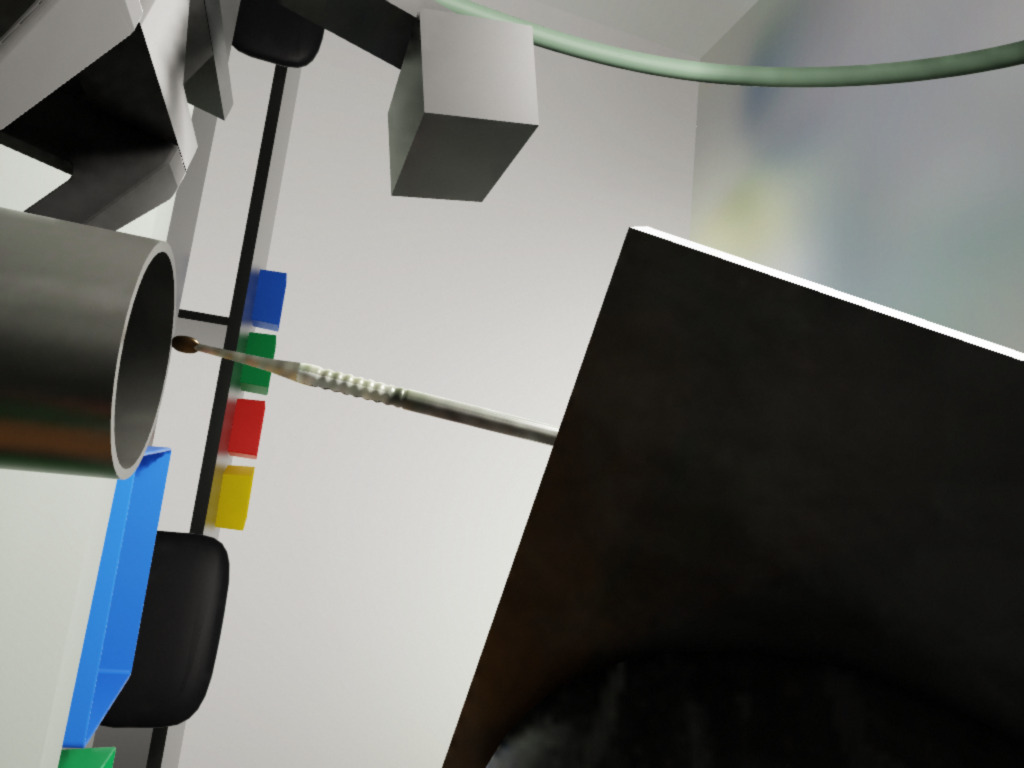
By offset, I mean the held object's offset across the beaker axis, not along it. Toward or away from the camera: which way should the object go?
Away from the camera
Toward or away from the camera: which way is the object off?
Toward the camera
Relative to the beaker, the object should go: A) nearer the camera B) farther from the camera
B
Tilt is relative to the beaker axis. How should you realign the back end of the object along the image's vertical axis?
Tilt it up
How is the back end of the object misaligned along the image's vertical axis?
Tilted down
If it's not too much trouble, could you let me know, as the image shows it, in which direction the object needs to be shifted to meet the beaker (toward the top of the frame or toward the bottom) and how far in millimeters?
Toward the bottom of the frame, 4.3 mm
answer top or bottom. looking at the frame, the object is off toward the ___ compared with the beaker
top
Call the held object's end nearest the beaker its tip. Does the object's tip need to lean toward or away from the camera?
It needs to lean toward the camera.
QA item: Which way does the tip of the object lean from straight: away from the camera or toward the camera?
The tip leans 10° away from the camera.
